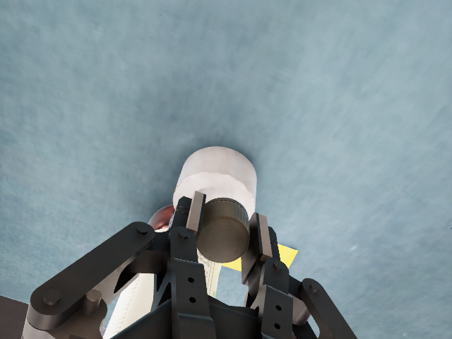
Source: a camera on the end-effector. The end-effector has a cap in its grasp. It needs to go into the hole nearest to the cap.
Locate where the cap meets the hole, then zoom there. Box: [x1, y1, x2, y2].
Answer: [120, 100, 280, 260]
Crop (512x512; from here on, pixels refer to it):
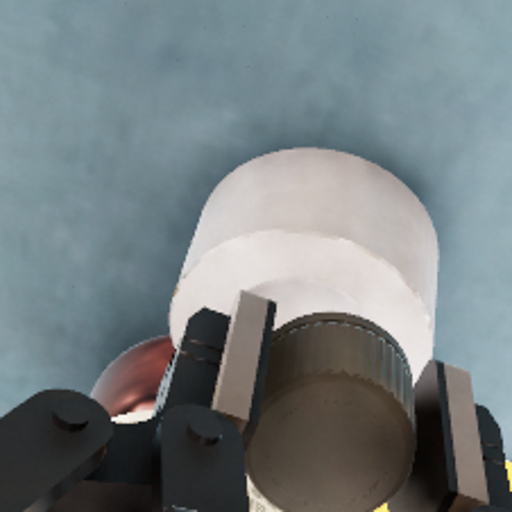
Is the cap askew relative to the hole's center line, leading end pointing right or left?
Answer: left
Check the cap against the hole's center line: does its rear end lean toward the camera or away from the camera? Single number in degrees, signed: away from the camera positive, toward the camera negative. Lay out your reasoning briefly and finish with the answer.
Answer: If it were straight, the cap would be seen about 44° from end-on
It's seen about 33° from end-on
Its rear end leans 44 - 33 = 11° toward the camera, so its leading end points away from the camera
Final answer: -11
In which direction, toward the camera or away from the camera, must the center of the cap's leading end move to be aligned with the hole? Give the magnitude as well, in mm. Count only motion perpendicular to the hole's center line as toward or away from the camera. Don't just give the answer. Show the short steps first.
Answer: Leading end at [330, 386], hole at [299, 339]
Gap along the axis ≈ 31.1 mm
Pushed straight in, it lands at [347, 279]
Its miss has a component of 67.4 px toward the camera
Scale that way ≈ 3.78 px/mm
Offset = 67.4 / 3.78 = 17.8 mm
Final answer: away, 17.8 mm
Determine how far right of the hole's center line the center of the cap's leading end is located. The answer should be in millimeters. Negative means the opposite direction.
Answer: 7.4
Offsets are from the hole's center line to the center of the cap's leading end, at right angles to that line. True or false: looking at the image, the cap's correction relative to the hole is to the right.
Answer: False
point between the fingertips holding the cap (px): [332, 390]
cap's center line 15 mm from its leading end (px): [328, 436]
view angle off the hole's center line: 42 deg
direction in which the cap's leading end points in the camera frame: [0.01, -0.42, 0.91]
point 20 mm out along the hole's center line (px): [286, 406]
